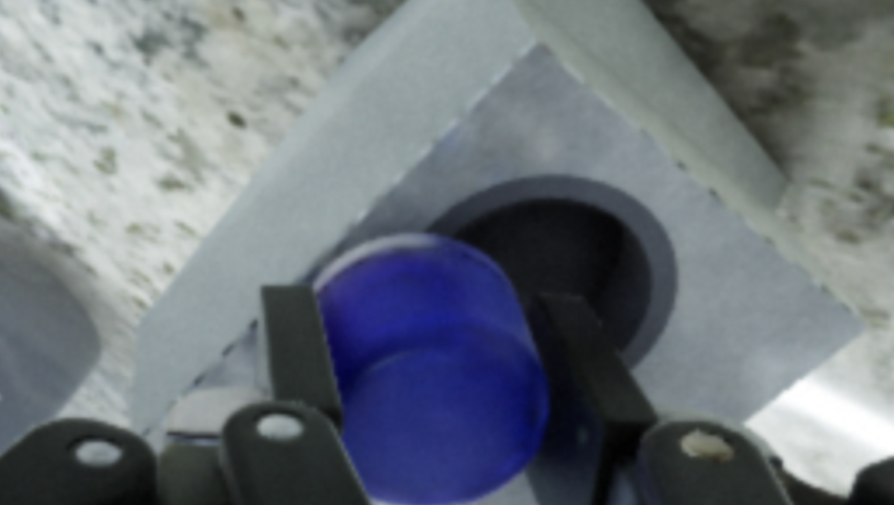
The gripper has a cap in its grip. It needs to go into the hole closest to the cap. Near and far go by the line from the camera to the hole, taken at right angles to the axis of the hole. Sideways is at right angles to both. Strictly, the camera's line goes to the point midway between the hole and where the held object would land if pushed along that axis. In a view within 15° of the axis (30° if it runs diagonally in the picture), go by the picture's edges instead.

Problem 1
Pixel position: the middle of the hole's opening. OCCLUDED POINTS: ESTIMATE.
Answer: (531, 302)
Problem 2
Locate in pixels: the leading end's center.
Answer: (406, 330)
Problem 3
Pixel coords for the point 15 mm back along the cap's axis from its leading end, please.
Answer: (422, 391)
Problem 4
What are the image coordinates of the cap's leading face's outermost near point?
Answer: (372, 239)
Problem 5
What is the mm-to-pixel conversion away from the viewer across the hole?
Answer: 6.0
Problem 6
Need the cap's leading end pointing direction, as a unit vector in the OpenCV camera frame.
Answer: [0.05, -0.52, 0.85]
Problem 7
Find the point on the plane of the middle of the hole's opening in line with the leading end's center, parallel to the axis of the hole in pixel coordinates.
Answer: (404, 323)
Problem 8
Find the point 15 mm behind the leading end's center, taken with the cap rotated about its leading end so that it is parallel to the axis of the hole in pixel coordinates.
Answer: (423, 393)
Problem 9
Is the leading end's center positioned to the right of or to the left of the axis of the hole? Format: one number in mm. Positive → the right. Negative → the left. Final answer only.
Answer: -17
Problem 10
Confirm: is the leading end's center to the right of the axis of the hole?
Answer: No
